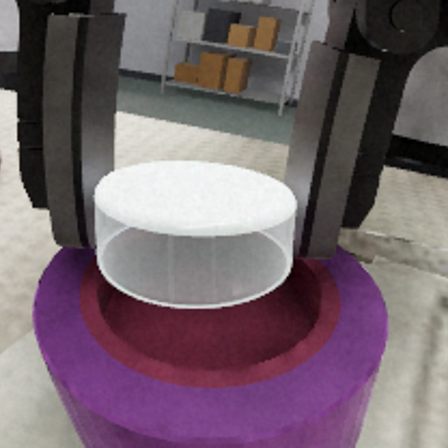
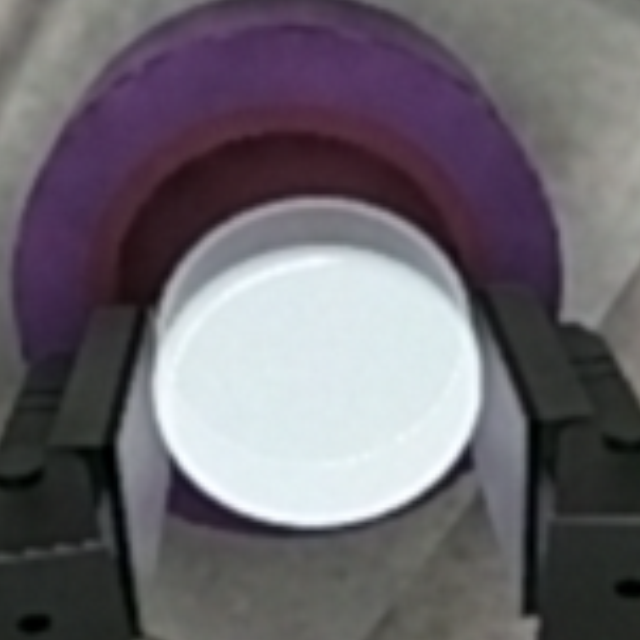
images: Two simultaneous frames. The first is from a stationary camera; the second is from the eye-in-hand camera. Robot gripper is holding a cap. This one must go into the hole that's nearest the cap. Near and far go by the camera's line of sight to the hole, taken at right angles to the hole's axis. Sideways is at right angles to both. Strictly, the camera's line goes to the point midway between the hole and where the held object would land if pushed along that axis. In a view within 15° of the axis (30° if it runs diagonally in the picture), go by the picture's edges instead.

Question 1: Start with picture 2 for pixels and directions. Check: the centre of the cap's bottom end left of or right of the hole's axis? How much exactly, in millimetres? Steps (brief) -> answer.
Leading end at (314, 341), hole at (288, 302)
Gap along the axis ≈ 4.2 mm
Pushed straight in, it lands at (313, 327)
Its miss has a component of 23.3 px right
Scale that way ≈ 8.22 px/mm
Offset = 23.3 / 8.22 = 2.8 mm
Answer: 2.8 mm right

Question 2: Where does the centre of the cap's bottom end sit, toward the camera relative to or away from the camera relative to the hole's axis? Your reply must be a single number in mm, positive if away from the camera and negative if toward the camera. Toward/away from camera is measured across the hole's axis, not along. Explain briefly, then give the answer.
Picture 2: leading end at (314, 341), hole at (288, 302)
Picture 1: leading end at (194, 252), hole at (209, 282)
Let g be the gap along the axis, d the offset away from picture 2's camera, and s the offset to the right in picture 2
s ≈ 2.8 mm
In picture 2 it looks 4.7 mm out along the axis: 0.38 g + 0.93 d - 0.02 s = 4.7
In picture 1 it looks 5.4 mm out along the axis: 0.8 g + 0.59 d - 0.01 s = 5.4
Solving: g = 4.3 mm, d = 3.4 mm
Answer: 3.4

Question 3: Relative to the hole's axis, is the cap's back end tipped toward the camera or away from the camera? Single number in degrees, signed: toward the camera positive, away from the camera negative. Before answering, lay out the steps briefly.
If it were straight, the cap would be seen about 24° from end-on
It's seen about 30° from end-on
Its back end leans 30 - 24 = 6° away from the camera, so its leading end points toward the camera
Answer: -6
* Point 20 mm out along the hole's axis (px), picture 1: (212, 182)
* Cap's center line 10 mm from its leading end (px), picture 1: (195, 201)
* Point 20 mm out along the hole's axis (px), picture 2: (291, 372)
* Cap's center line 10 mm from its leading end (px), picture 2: (317, 385)
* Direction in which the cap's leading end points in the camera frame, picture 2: [-0.01, -0.38, 0.92]
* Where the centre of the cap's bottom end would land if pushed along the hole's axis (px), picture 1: (194, 271)
